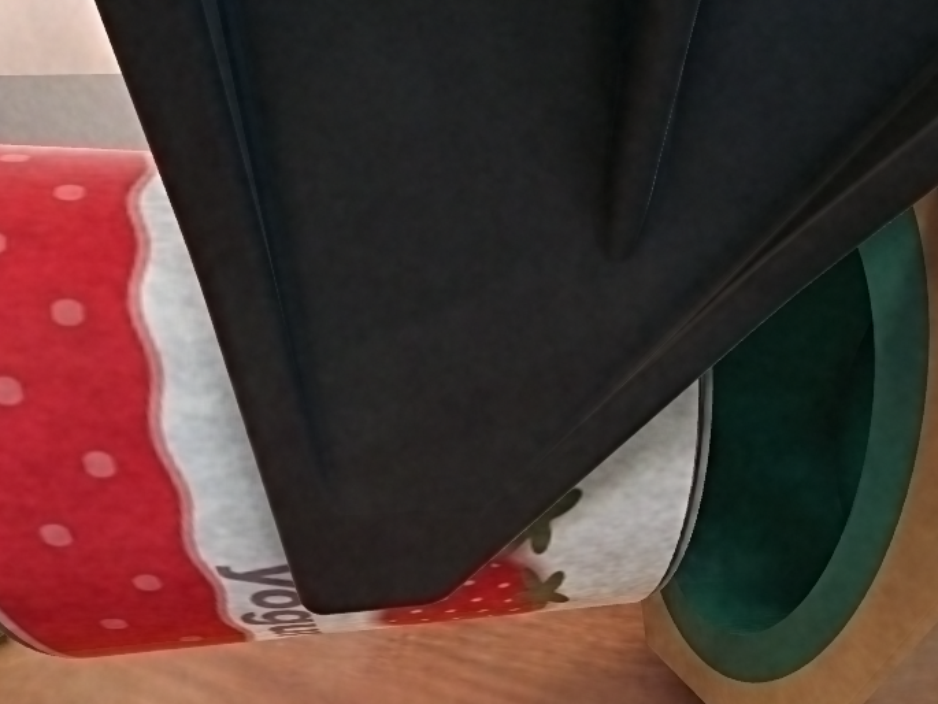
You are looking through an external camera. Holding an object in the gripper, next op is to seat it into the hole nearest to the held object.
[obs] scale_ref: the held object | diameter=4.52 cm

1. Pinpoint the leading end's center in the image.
[628, 409]
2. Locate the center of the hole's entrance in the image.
[727, 427]
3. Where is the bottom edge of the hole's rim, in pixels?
[712, 625]
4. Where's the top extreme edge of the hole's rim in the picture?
[746, 182]
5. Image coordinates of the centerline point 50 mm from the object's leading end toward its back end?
[161, 426]
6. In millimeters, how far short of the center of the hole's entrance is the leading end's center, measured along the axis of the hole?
10.8 mm
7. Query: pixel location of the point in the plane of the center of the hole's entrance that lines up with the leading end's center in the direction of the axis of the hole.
[712, 409]
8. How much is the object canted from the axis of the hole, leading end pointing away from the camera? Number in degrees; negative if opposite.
-0.6
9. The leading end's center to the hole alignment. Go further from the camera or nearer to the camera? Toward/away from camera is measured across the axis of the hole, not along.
nearer
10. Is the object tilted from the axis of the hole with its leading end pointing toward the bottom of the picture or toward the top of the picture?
up
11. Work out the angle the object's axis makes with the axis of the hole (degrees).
2.0 degrees
